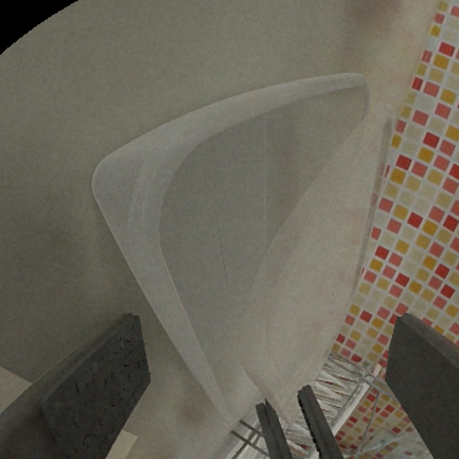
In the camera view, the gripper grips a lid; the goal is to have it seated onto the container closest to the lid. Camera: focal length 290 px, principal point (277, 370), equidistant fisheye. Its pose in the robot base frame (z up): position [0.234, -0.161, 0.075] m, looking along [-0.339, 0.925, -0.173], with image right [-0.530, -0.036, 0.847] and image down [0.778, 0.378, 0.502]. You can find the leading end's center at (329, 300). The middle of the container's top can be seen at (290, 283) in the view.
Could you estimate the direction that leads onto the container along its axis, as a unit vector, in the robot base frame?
[0.00, 0.00, -1.00]
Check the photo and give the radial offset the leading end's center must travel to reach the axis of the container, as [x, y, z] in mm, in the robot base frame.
[13.1, -15.2, 0.0]
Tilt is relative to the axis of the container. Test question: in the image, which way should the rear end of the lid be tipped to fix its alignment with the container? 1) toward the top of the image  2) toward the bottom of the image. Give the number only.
2
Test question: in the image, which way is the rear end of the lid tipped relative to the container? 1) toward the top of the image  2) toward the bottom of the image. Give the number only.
1
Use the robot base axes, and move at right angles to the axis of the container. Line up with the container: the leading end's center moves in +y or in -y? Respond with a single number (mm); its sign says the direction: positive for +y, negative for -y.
-15.2
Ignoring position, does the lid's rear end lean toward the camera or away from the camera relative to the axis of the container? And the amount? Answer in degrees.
1° toward
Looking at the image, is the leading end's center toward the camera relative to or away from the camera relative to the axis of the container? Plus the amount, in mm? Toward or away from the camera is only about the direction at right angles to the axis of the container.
20.0 mm away
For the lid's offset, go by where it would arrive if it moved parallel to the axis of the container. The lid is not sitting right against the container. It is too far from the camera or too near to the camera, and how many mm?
Too far from the camera, by 20.0 mm.
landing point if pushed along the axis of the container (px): (301, 285)
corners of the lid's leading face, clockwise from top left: (389, 88), (350, 295), (287, 426), (213, 331)
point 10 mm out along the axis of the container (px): (309, 293)
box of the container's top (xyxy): [95, 72, 379, 431]
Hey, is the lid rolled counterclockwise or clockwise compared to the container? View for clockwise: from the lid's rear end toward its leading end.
counterclockwise
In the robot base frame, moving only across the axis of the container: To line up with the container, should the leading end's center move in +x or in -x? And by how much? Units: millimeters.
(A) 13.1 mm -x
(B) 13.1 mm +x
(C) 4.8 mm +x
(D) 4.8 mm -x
B
